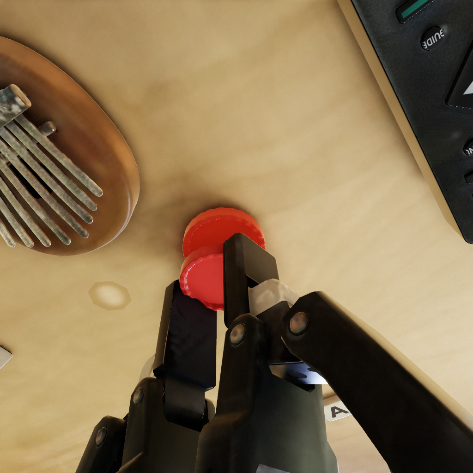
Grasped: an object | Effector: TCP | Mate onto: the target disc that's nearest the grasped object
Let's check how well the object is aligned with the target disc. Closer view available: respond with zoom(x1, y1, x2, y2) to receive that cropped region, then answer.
zoom(120, 170, 300, 350)
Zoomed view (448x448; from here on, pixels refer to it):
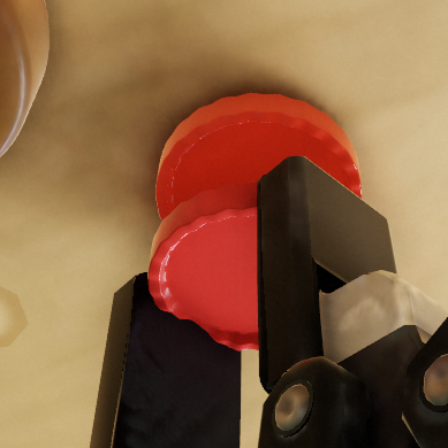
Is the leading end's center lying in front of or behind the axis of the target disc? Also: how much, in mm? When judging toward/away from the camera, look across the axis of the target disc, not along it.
behind, 8 mm
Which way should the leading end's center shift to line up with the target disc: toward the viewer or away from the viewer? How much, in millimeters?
toward, 8 mm
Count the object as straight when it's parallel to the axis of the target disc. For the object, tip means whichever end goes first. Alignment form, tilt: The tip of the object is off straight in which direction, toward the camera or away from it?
The tip is off straight by 5° toward the camera.
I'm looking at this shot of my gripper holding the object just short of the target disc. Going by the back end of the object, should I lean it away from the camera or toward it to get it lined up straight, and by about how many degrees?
Toward the camera, 5°
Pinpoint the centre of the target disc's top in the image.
[259, 200]
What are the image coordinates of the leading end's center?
[254, 256]
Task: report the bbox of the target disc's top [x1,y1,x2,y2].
[154, 112, 362, 276]
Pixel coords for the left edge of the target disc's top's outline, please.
[154, 198]
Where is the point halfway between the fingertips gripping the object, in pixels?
[247, 251]
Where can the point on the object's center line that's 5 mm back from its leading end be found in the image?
[254, 280]
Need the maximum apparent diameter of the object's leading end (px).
205 px
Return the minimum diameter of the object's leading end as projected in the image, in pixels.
142 px
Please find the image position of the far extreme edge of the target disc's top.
[257, 277]
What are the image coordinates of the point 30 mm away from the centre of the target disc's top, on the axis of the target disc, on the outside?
[256, 344]
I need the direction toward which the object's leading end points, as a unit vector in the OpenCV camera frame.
[-0.01, -0.65, 0.76]
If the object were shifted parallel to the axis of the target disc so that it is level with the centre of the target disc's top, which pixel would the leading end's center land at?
[255, 239]
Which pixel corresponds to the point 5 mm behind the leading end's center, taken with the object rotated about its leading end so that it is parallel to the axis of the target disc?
[254, 278]
